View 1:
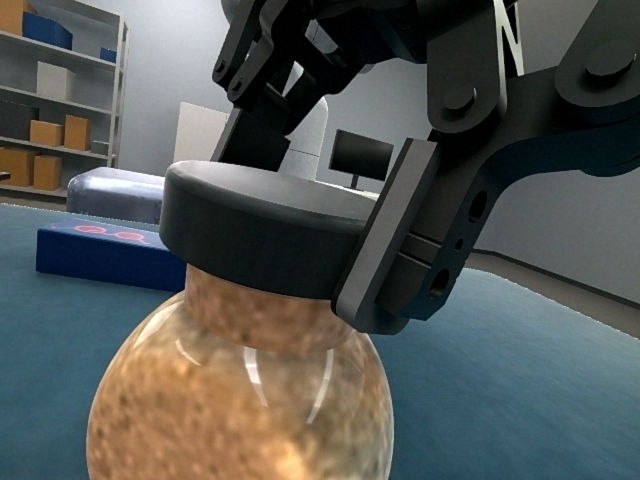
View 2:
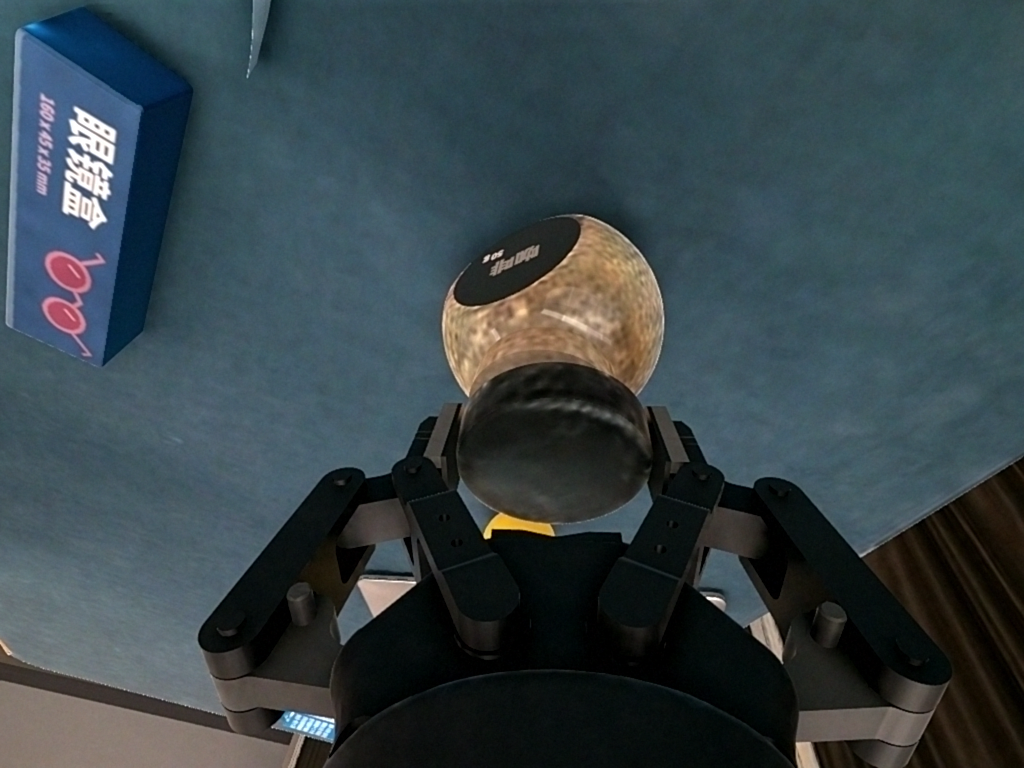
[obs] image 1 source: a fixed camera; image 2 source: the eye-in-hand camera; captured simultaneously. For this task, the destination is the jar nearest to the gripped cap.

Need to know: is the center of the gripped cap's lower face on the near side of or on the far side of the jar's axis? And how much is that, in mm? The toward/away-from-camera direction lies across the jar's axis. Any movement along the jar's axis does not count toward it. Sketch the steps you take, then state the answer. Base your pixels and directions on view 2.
View 2: leading end at (553, 432), jar at (543, 410)
View 1: leading end at (283, 245), jar at (282, 262)
Let g be the gap along the axis, d the offset away from view 2's camera, and s the offset to the right in view 2
s ≈ 4.1 mm
In view 2 it looks 7.3 mm out along the axis: 0.68 g + 0.73 d - 0.01 s = 7.3
In view 1 it looks 4.9 mm out along the axis: 0.96 g - 0.17 d - 0.23 s = 4.9
Solving: g = 6.8 mm, d = 3.8 mm
=> 3.8 mm to the far side
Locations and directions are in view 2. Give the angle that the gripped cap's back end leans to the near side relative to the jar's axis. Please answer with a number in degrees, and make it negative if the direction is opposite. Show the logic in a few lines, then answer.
Leading end at (553, 432)
10 mm back along its center line: (553, 454)
If it were straight, that would be at (551, 453)
The difference has a component of 0.4 px to the far side
At about 2.03 px/mm, that's 0.4 / 2.03 = 0.2 mm
Its back end leans asin(0.2 / 10) = 1° that way, so its leading end points to the near side
=> -1
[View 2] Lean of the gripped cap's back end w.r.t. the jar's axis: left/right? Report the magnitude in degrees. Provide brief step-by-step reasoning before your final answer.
Leading end at (553, 432)
10 mm back along its center line: (553, 454)
If it were straight, that would be at (551, 453)
The difference has a component of 1.7 px right
At about 2.98 px/mm, that's 1.7 / 2.98 = 0.6 mm
Its back end leans asin(0.6 / 10) = 3° that way, so its leading end points left
=> 3° right
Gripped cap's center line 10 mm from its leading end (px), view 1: (291, 211)
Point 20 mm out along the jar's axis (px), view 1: (295, 198)
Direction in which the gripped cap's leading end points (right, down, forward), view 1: [-0.24, 0.94, 0.26]
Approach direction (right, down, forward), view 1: [-0.21, 0.96, 0.20]
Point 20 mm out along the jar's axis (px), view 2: (539, 452)
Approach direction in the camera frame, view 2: [0.11, -0.64, 0.76]
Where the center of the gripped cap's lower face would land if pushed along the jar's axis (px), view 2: (554, 419)
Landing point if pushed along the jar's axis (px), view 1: (279, 267)
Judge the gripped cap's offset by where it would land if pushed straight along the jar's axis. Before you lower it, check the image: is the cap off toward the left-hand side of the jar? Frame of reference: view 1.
Yes
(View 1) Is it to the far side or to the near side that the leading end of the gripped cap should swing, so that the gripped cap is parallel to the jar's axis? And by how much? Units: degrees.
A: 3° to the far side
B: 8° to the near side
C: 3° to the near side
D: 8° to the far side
C
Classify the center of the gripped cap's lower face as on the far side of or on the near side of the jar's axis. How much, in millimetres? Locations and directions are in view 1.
5.6 mm to the near side
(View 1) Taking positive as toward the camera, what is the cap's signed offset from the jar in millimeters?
+5.6 mm
